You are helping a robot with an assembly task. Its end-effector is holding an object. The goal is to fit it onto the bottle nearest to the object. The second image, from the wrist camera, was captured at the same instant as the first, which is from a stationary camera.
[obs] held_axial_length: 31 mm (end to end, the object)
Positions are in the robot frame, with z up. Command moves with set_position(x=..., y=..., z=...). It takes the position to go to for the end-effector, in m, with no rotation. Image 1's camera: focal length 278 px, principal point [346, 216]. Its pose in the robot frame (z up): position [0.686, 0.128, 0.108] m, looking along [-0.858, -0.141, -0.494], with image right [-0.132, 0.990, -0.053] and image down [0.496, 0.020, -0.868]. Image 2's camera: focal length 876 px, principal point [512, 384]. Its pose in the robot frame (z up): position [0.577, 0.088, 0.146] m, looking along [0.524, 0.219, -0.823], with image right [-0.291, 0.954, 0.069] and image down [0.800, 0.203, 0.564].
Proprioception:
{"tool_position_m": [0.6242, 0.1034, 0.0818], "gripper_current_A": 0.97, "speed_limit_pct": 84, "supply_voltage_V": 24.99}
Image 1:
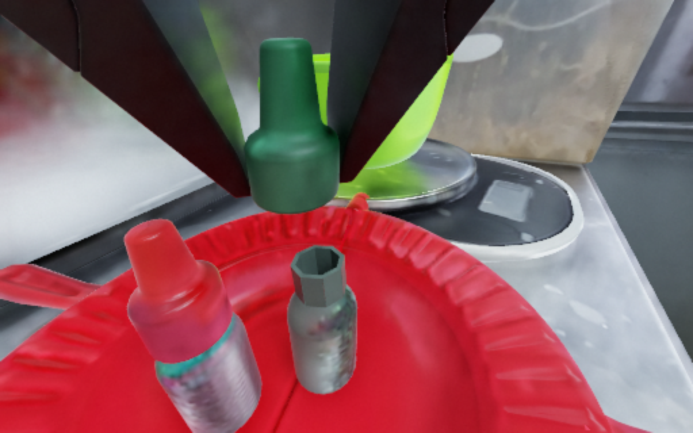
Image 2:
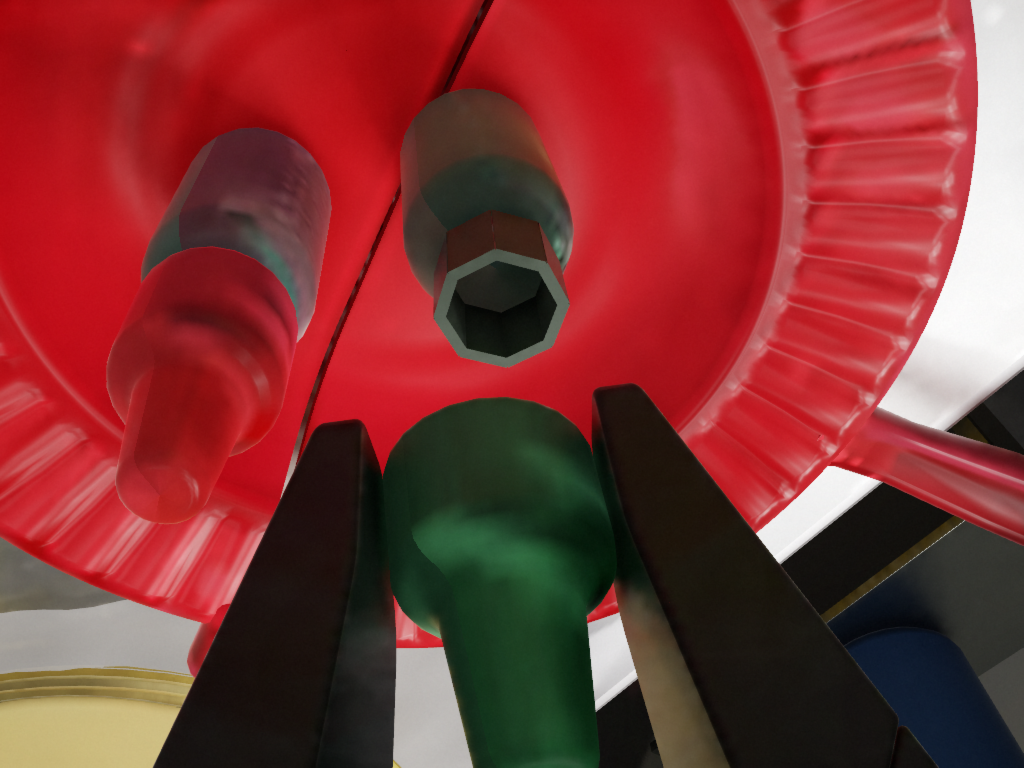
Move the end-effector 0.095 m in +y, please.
set_position(x=0.6242, y=0.1984, z=0.0818)

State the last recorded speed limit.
84%
